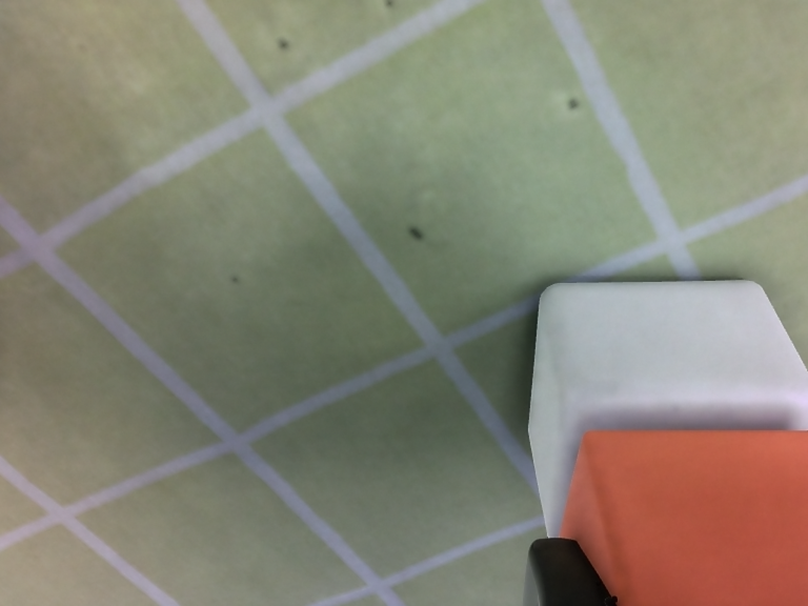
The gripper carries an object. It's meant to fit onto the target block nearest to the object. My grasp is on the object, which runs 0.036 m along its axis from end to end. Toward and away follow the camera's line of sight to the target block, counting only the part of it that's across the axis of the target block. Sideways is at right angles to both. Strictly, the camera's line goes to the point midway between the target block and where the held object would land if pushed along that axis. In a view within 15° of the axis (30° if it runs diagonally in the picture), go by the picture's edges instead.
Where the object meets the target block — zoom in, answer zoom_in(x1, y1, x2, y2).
zoom_in(418, 216, 808, 606)
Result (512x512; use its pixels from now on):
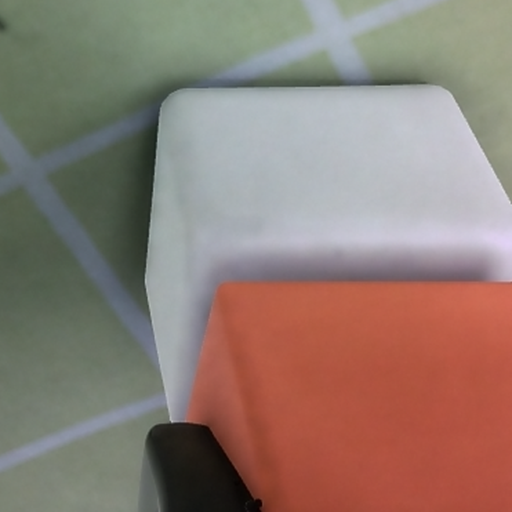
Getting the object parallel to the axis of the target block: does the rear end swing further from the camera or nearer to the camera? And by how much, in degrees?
Nearer, 5°
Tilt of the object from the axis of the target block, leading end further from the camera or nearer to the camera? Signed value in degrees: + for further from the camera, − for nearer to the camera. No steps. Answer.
-5
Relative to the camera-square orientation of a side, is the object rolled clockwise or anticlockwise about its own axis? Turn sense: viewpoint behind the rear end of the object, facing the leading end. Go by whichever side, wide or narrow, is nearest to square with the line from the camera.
Clockwise
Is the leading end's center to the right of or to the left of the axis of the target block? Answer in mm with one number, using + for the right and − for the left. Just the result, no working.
0
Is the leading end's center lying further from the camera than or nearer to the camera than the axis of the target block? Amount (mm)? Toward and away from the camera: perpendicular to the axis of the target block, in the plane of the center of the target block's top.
0 mm
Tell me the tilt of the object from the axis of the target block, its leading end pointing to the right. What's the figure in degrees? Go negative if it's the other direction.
1
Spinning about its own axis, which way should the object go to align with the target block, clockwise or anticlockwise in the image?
It should go anticlockwise.
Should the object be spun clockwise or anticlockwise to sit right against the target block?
anticlockwise
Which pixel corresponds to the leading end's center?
[360, 392]
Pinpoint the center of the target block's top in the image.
[343, 353]
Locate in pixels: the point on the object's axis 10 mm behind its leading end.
[387, 478]
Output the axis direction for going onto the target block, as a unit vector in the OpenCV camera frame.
[-0.02, -0.60, 0.80]
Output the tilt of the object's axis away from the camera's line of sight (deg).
56°
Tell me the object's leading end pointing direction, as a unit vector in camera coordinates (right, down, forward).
[-0.03, -0.66, 0.75]
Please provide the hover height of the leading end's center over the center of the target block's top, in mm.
6 mm
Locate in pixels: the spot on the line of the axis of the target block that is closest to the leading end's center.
[357, 395]
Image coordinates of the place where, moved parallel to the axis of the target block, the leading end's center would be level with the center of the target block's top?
[346, 349]
